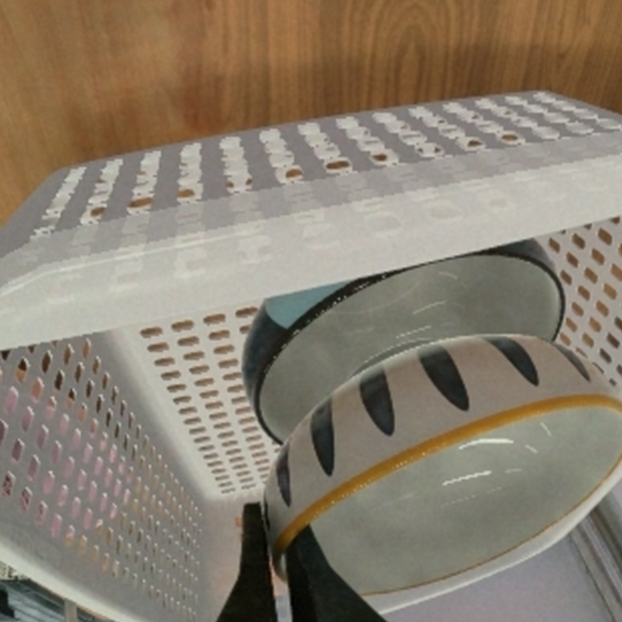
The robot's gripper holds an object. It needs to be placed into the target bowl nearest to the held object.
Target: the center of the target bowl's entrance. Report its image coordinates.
[420, 375]

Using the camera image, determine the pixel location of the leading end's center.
[407, 389]

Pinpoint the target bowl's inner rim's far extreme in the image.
[445, 434]

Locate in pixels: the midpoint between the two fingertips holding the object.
[272, 531]

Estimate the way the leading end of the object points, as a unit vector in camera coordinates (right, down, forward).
[-0.28, -0.56, 0.78]

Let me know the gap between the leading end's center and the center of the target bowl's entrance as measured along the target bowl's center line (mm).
3.2

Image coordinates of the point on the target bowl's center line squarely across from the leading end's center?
[424, 383]

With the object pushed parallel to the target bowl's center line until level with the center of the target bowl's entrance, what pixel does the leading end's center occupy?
[404, 382]

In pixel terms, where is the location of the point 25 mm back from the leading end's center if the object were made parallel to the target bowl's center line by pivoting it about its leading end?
[435, 451]

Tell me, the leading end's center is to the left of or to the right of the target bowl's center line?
left

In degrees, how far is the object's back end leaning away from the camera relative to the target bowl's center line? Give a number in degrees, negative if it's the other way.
-4

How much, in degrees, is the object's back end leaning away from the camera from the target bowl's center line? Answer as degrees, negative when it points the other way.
-4
